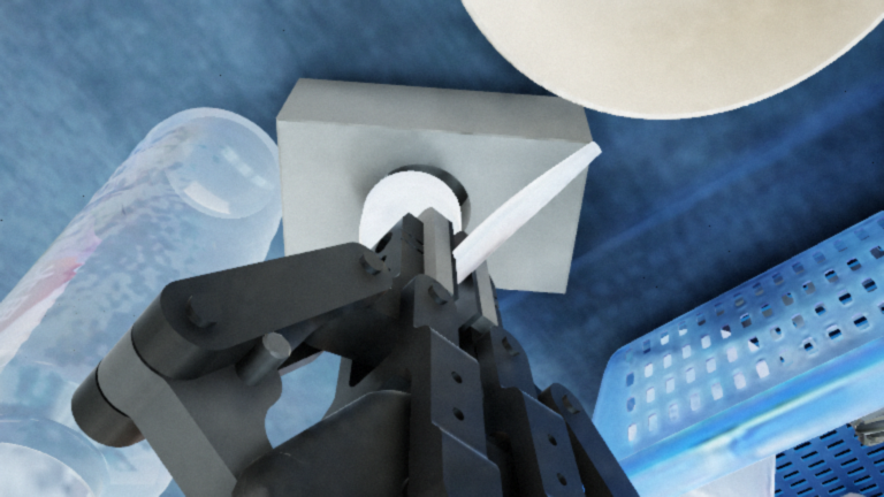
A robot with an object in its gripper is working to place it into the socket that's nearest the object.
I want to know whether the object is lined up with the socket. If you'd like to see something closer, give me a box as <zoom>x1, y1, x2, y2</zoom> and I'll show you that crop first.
<zoom>300, 50, 540, 290</zoom>
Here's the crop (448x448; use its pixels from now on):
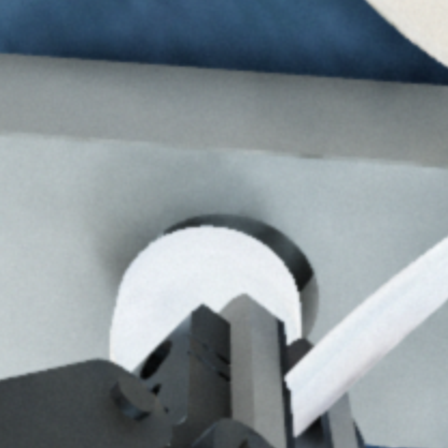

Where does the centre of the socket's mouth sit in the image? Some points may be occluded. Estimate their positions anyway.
(224, 298)

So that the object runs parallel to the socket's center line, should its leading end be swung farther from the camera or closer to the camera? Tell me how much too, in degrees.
closer, 3.1°

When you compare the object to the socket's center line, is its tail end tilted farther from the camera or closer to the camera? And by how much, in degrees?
closer, 3.1°

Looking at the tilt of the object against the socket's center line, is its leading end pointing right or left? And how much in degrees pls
left, 2.5°

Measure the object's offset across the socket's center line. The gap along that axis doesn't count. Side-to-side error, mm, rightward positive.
-2.5 mm

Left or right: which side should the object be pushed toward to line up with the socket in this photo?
right

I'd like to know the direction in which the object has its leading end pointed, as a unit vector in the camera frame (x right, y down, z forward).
[0.00, -0.50, 0.87]

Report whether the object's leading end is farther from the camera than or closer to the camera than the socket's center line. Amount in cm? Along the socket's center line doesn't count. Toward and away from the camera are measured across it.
farther, 0.04 cm

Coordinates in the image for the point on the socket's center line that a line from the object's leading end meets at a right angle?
(223, 305)

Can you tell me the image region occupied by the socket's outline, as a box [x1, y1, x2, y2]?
[130, 213, 319, 376]

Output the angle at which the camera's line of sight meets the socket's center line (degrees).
30.2°

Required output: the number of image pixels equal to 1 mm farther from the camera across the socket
5.0

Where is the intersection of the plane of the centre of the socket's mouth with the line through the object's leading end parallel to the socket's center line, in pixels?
(210, 298)

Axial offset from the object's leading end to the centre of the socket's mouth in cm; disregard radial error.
0.24 cm

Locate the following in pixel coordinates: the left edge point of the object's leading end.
(119, 293)

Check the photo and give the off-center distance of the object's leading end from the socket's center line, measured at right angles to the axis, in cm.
0.25 cm

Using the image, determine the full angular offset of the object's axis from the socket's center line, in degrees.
4.0°
